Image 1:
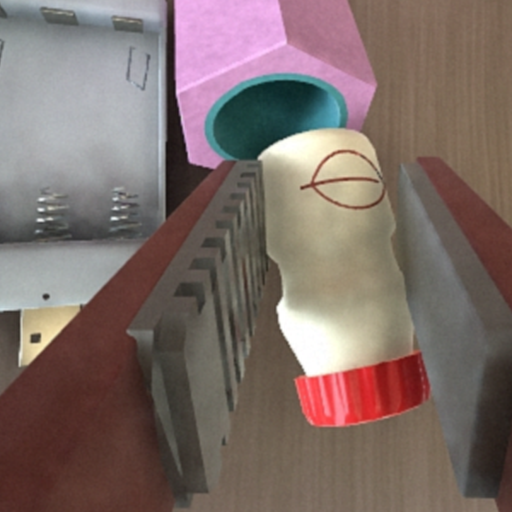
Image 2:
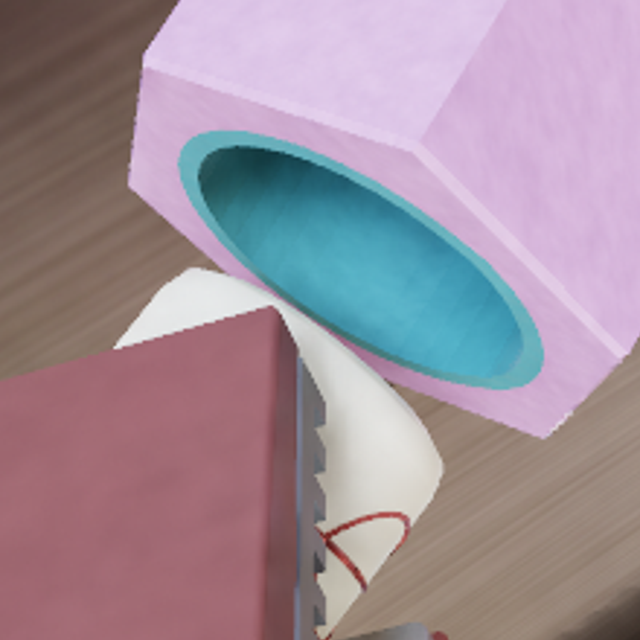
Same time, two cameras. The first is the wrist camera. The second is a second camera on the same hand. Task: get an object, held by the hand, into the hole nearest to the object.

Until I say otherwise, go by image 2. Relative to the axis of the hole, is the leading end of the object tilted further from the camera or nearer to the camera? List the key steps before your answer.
If it were straight, the object would be seen about 72° from end-on
It's seen about 79° from end-on
Its tail end leans 79 - 72 = 7° further from the camera, so its leading end points nearer to the camera
So: nearer
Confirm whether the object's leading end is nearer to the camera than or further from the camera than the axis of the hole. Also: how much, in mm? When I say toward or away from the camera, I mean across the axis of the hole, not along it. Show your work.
Image 2: leading end at (322, 363), hole at (359, 267)
Image 1: leading end at (311, 153), hole at (278, 127)
Let g be the gap along the axis, d the offset away from image 2's camera, and s the offset to the right in image 2
s ≈ 1.3 mm
In image 2 it looks 6.8 mm out along the axis: 0.93 g + 0.36 d = 6.8
In image 1 it looks 5.5 mm across the axis (right is positive): 0.74 d + 0.67 s = 5.5
Solving: g = 4.9 mm, d = 6.3 mm
So: further, 6.3 mm
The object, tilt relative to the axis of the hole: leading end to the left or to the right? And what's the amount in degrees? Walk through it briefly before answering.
Leading end at (322, 363)
10 mm back along its center line: (233, 477)
If it were straight, that would be at (248, 483)
The difference has a component of 16.5 px to the left
At about 14.92 px/mm, that's 16.5 / 14.92 = 1.1 mm
Its tail end leans asin(1.1 / 10) = 6° that way, so its leading end points to the right
So: right, 6°
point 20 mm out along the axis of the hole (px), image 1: (294, 220)
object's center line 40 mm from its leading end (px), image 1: (362, 378)
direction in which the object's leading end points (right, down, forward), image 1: [-0.20, -0.91, 0.36]
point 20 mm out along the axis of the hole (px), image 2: (204, 518)
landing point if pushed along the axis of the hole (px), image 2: (357, 305)
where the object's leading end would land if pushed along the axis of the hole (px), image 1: (307, 133)
